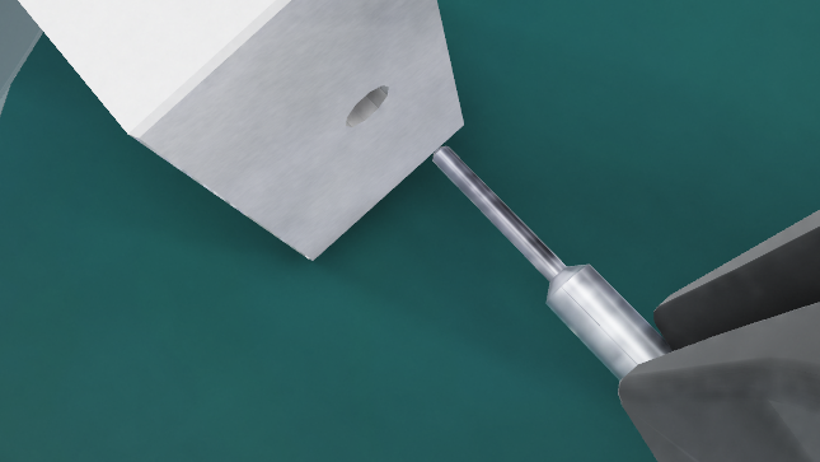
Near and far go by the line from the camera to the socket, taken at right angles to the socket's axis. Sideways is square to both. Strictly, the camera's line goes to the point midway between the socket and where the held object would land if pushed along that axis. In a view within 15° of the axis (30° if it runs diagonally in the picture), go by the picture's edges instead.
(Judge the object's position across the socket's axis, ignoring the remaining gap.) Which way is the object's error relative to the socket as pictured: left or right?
Right
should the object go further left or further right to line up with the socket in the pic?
further left
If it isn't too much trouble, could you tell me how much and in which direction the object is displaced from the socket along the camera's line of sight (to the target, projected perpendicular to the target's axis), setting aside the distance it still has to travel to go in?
1 mm toward the camera
